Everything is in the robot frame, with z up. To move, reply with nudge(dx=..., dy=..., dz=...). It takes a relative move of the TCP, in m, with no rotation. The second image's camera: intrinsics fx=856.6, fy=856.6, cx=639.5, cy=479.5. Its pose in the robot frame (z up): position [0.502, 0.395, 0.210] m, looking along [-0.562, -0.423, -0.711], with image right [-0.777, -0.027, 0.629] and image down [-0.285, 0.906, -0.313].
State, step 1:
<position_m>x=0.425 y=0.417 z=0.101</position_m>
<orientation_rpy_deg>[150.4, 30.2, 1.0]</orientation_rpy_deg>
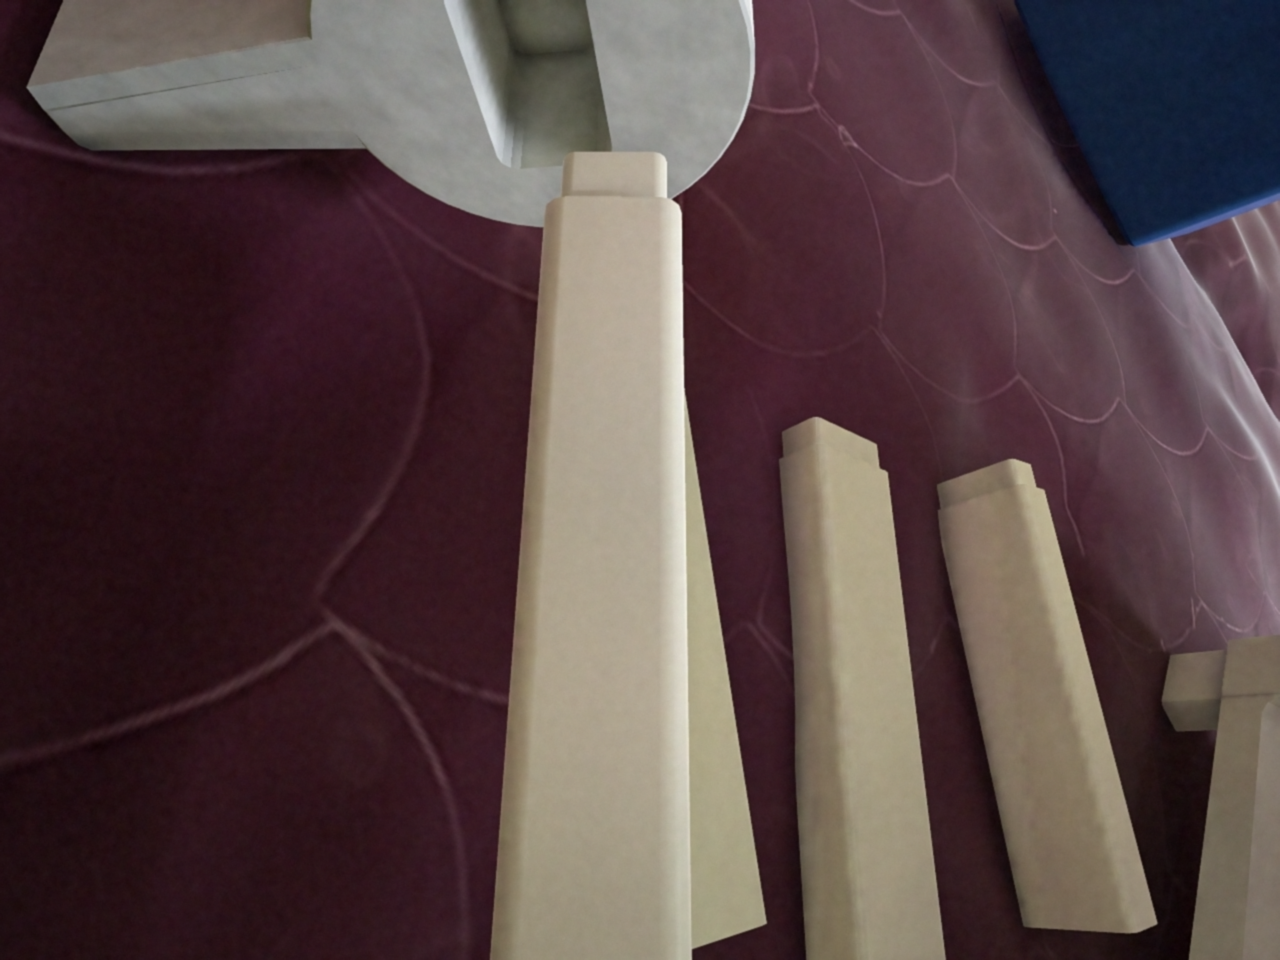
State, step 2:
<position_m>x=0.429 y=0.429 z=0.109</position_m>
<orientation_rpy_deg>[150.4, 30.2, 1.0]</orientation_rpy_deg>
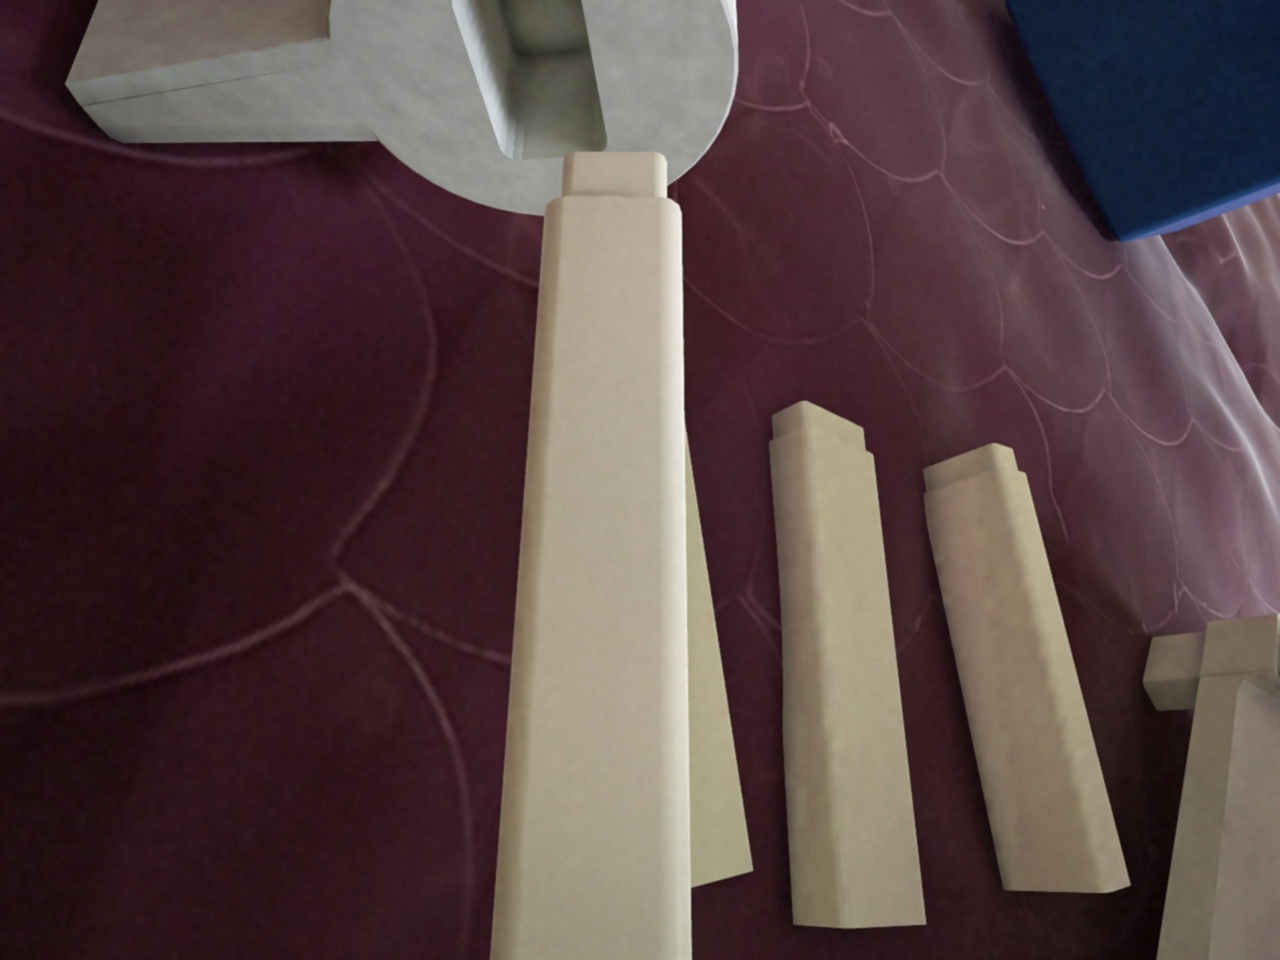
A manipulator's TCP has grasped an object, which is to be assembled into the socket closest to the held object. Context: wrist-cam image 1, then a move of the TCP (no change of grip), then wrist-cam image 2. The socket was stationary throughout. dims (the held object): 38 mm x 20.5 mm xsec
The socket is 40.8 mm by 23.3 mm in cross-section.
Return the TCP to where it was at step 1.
nudge(dx=-0.004, dy=-0.012, dz=-0.008)

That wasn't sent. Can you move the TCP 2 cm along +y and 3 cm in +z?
nudge(dx=0.000, dy=0.020, dz=0.030)
